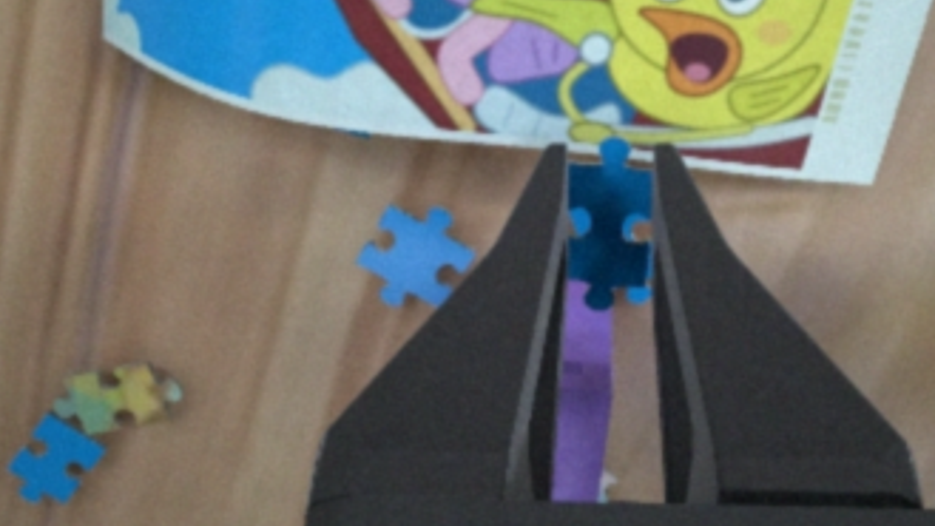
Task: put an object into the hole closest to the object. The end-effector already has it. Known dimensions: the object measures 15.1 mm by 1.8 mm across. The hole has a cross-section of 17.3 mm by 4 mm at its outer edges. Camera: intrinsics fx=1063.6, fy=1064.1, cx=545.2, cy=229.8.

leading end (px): (597, 309)
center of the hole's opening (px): (534, 363)
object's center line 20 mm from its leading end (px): (609, 195)
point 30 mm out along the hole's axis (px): (550, 206)
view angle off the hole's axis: 59°
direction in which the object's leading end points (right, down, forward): [-0.09, 0.96, 0.27]
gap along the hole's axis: 12 mm
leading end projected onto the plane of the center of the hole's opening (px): (589, 369)
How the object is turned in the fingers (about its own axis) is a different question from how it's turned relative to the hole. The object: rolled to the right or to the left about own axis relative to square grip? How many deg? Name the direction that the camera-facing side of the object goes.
1° left
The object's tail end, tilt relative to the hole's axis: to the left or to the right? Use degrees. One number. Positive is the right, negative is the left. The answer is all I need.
-1
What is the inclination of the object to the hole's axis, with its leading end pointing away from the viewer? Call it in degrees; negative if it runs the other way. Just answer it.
-9
